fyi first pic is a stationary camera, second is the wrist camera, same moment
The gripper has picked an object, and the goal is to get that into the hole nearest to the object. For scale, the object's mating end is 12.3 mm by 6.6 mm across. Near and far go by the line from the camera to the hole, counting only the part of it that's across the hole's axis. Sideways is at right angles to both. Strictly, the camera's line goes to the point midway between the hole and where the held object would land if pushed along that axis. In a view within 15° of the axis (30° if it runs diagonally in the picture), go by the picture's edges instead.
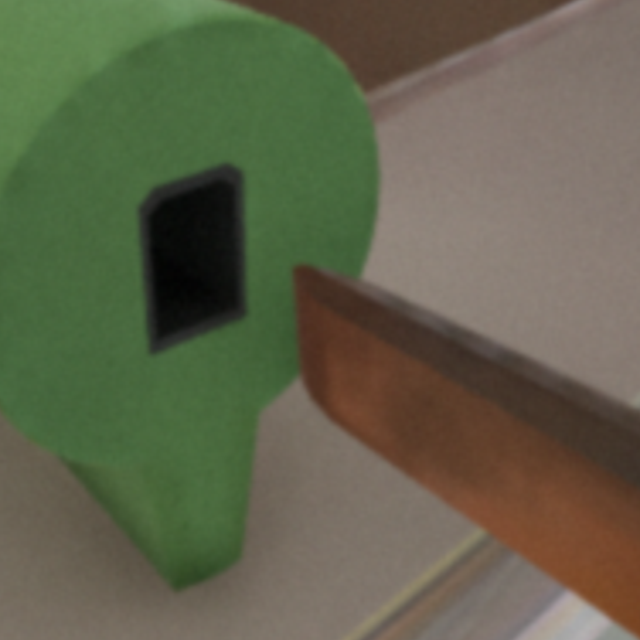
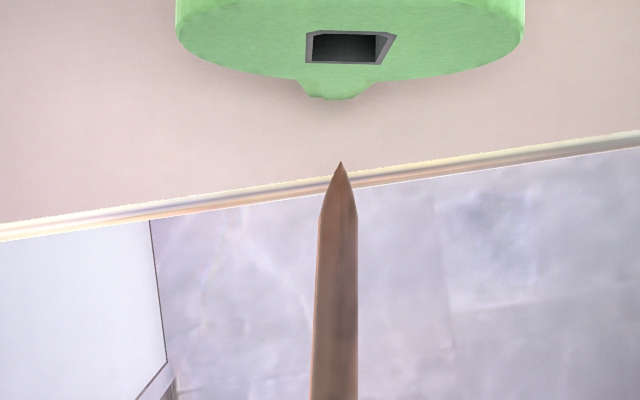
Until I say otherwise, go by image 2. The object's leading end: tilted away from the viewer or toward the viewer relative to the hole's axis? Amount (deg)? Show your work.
Leading end at x=338, y=166
30 mm back along its center line: x=333, y=369
If it were straight, that would be at x=335, y=365
The difference has a component of 5.7 px toward the viewer
At about 1.91 px/mm, that's 5.7 / 1.91 = 3.0 mm
Its back end leans asin(3.0 / 30) = 6° that way, so its leading end points away from the viewer
Final answer: away, 6 degrees
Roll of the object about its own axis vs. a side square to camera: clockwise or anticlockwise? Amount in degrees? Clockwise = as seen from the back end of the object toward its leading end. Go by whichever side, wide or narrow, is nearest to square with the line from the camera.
clockwise, 3 degrees
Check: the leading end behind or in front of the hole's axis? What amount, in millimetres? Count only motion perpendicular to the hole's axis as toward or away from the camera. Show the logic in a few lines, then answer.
Image 2: leading end at x=338, y=166, hole at x=347, y=49
Image 1: leading end at x=295, y=318, hole at x=195, y=258
Let g be the gap along the axis, d the offset away from image 2's camera, and s the offset to the right in image 2
s ≈ -1.0 mm
In image 2 it looks 17.1 mm out along the axis: 0.97 g + 0.25 d = 17.1
In image 1 it looks -0.8 mm across the axis (down is positive): 0.63 d - 0.78 s = -0.8
Solving: g = 18.3 mm, d = -2.5 mm
Final answer: in front, 2.5 mm
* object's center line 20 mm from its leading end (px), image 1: x=457, y=411
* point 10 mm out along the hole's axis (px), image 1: x=252, y=298
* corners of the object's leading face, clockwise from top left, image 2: x=336, y=159, x=346, y=159, x=340, y=172, x=331, y=171
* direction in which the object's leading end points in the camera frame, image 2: [0.03, -0.99, 0.10]
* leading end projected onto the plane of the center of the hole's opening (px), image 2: x=340, y=44
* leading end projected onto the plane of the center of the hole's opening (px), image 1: x=184, y=241
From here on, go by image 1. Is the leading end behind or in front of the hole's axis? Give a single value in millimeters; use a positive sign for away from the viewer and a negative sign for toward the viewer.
-2.7
